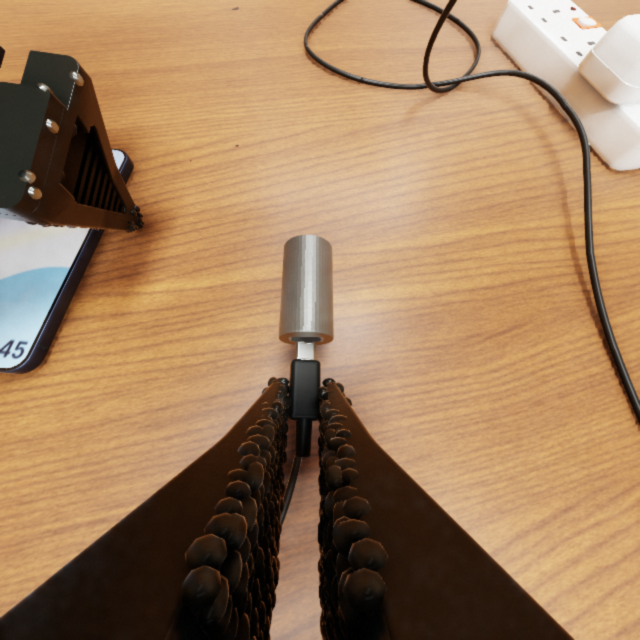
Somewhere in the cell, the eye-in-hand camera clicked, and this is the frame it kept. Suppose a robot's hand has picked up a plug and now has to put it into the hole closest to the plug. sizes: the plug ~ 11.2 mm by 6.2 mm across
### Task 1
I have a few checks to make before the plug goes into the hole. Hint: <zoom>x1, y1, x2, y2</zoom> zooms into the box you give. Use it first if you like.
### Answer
<zoom>200, 290, 370, 460</zoom>
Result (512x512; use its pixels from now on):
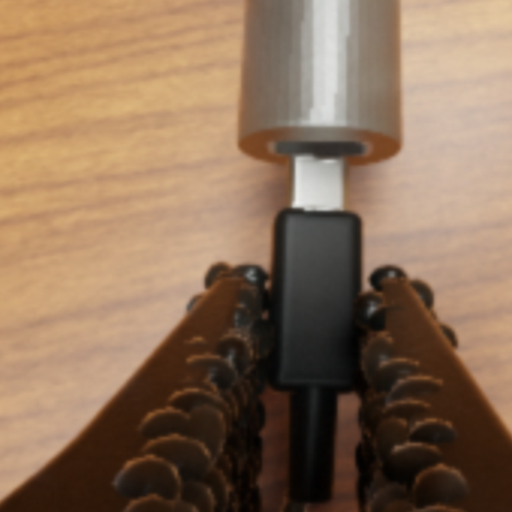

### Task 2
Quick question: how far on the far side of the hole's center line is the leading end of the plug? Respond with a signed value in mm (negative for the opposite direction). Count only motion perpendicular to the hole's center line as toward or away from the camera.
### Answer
1.9

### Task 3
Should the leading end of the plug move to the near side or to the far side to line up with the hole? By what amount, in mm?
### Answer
near side, 1.9 mm

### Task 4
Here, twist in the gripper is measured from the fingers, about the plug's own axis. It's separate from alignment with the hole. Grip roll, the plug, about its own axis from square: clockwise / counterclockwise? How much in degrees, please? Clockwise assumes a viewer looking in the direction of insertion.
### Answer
clockwise, 11°

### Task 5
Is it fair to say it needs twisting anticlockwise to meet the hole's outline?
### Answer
Yes

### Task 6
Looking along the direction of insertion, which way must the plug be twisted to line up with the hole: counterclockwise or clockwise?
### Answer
counterclockwise

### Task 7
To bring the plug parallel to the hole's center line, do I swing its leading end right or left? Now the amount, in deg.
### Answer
0°
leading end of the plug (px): [318, 156]
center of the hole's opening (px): [320, 148]
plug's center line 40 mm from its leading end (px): [310, 502]
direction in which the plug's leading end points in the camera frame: [0.00, -0.91, 0.41]

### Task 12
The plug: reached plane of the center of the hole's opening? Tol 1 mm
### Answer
yes
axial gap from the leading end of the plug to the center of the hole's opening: 0.6 mm
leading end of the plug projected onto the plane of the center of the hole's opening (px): [318, 152]
